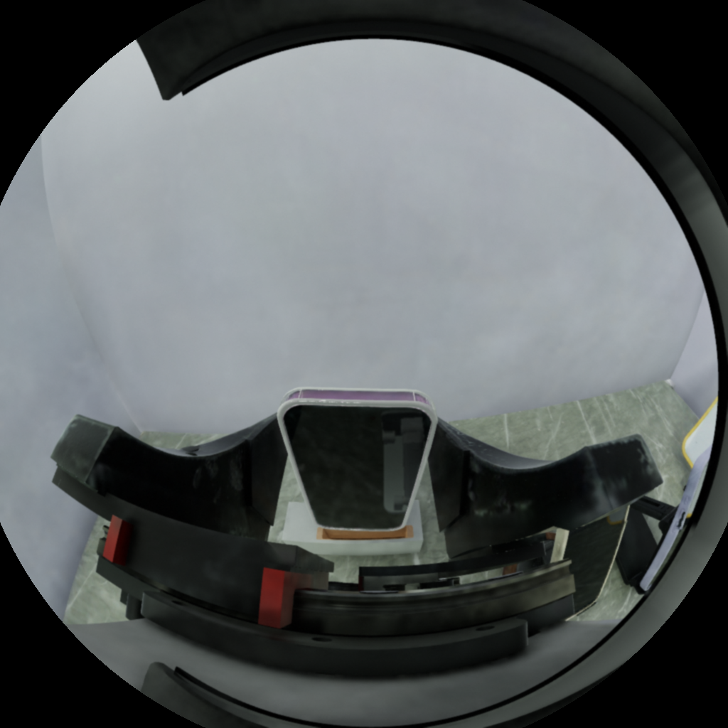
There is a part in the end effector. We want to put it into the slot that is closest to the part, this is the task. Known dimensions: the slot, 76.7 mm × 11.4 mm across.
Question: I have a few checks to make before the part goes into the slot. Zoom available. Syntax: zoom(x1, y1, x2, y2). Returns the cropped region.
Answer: zoom(200, 340, 460, 600)
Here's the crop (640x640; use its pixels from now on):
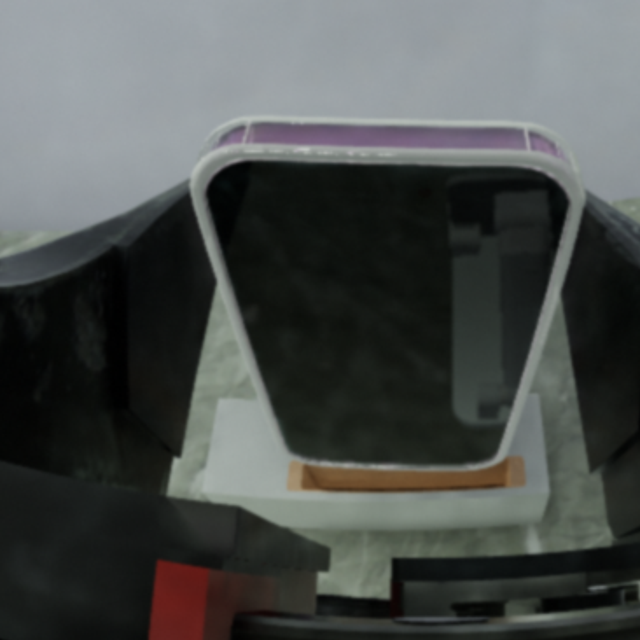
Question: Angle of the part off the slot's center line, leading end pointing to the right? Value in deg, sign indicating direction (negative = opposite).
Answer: -5
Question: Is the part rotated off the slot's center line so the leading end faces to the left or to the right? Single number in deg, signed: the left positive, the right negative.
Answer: 5
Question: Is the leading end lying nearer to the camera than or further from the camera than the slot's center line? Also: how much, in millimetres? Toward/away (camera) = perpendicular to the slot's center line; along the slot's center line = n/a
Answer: 3 mm further
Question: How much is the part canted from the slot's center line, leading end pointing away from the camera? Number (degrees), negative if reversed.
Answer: 1
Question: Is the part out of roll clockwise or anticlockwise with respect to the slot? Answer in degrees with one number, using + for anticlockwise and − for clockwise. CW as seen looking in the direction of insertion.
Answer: -1
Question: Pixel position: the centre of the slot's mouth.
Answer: (404, 477)
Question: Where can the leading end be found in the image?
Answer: (392, 457)
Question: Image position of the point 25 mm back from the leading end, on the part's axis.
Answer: (391, 430)
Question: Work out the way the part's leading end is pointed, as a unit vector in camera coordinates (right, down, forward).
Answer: [-0.01, 0.82, 0.57]
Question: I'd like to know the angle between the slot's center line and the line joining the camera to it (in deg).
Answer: 20
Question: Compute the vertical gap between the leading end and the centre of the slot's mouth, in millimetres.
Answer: 16
